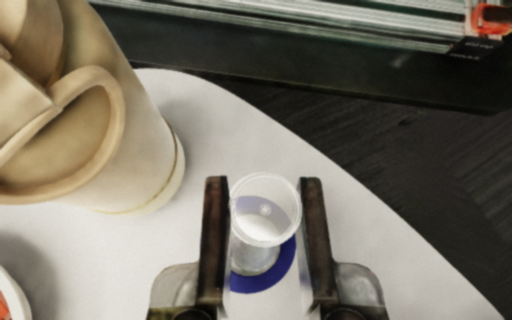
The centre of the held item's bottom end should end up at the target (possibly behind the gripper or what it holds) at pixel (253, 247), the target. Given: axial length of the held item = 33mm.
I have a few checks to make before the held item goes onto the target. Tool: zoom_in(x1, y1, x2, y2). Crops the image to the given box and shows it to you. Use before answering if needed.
zoom_in(160, 110, 370, 320)
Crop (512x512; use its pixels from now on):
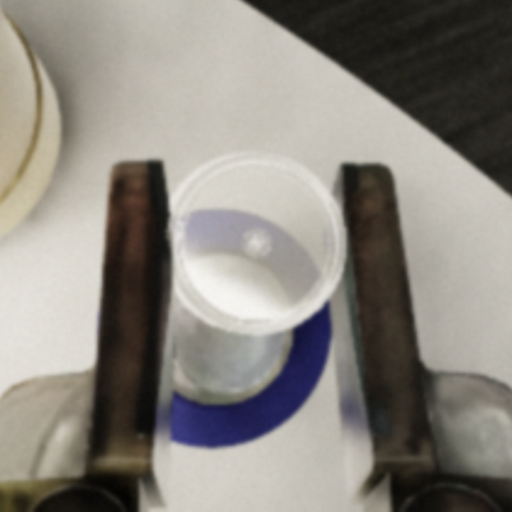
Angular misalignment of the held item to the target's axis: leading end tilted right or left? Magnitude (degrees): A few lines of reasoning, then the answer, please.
Leading end at (248, 241)
30 mm back along its center line: (255, 242)
If it were straight, that would be at (268, 223)
The difference has a component of 13.1 px left
At about 8.39 px/mm, that's 13.1 / 8.39 = 1.6 mm
Its back end leans asin(1.6 / 30) = 3° that way, so its leading end points right
So: 3 degrees right
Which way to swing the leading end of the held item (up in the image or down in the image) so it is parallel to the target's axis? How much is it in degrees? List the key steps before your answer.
Leading end at (248, 241)
30 mm back along its center line: (255, 242)
If it were straight, that would be at (268, 223)
The difference has a component of 18.5 px down in the image
At about 8.48 px/mm, that's 18.5 / 8.48 = 2.2 mm
Its back end leans asin(2.2 / 30) = 4° that way, so its leading end points up in the image
So: 4 degrees down
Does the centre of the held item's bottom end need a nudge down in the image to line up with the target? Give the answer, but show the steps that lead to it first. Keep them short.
Leading end at (248, 241), target at (228, 335)
Gap along the axis ≈ 3.1 mm
Pushed straight on, it lands at (247, 242)
Its miss has a component of 92.8 px up in the image
Scale that way ≈ 6.55 px/mm
Offset = 92.8 / 6.55 = 14.2 mm
So: yes
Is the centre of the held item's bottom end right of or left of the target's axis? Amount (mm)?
2.9 mm right
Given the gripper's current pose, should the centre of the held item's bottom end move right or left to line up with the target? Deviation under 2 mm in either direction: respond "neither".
left
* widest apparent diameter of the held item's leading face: 180 px
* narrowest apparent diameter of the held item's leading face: 177 px
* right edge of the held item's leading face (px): (337, 241)
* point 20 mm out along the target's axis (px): (237, 341)
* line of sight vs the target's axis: 4 degrees
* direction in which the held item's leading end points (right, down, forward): [-0.01, 0.14, 0.99]
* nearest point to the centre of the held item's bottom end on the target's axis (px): (229, 336)
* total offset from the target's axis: 14.5 mm
